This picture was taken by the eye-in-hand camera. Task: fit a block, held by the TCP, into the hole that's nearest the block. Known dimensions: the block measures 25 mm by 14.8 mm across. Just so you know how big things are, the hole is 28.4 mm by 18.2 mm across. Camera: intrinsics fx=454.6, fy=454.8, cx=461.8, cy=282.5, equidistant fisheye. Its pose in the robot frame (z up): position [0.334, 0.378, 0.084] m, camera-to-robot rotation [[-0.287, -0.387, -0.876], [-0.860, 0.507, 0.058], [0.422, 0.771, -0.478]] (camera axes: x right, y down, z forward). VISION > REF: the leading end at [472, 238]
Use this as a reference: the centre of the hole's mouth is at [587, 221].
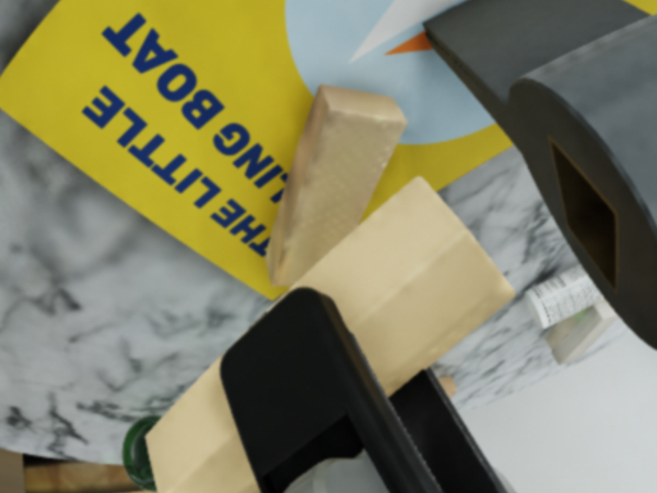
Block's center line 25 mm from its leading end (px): [360, 332]
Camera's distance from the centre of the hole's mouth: 8.4 cm
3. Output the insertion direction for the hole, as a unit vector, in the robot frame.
[0.00, -1.00, 0.00]
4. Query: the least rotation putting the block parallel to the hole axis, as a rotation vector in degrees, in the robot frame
[-8, 0, -4]
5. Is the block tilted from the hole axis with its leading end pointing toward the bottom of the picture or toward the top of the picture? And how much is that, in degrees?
9 degrees up
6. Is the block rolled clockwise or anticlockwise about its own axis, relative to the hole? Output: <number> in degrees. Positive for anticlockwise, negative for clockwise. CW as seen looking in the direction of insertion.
+1
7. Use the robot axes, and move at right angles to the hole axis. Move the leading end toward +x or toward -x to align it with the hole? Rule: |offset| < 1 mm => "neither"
-x
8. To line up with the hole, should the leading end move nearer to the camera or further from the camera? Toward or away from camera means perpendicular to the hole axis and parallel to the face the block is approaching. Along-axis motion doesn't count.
Further
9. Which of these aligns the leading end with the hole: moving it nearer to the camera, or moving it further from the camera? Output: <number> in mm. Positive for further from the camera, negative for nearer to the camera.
+5.7
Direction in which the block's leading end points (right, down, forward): [0.77, -0.64, -0.06]
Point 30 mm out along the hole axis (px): [444, 305]
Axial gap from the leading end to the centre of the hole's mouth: 19.6 mm
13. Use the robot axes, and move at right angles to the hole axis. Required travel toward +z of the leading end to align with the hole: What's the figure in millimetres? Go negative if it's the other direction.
+3.7
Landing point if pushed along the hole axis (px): [572, 180]
